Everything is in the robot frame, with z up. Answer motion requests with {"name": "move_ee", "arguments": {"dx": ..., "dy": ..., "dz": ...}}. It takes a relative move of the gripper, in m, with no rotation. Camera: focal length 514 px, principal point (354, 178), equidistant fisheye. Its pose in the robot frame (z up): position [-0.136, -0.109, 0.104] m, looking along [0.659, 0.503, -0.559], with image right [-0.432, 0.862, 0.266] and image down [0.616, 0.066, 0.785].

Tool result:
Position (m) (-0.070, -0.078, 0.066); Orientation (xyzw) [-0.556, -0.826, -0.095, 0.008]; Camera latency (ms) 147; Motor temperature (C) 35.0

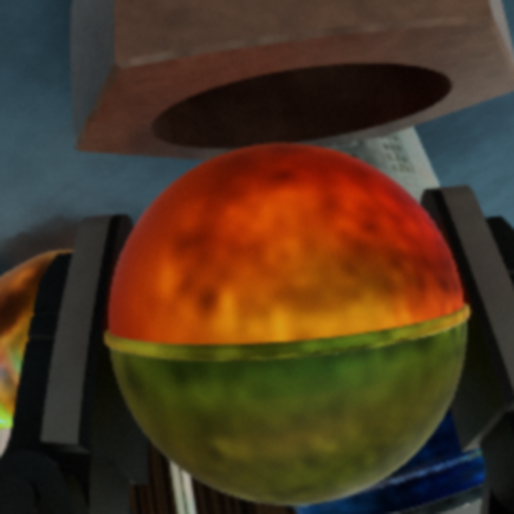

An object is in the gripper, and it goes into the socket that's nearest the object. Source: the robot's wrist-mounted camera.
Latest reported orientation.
[-0.556, -0.826, -0.095, 0.008]
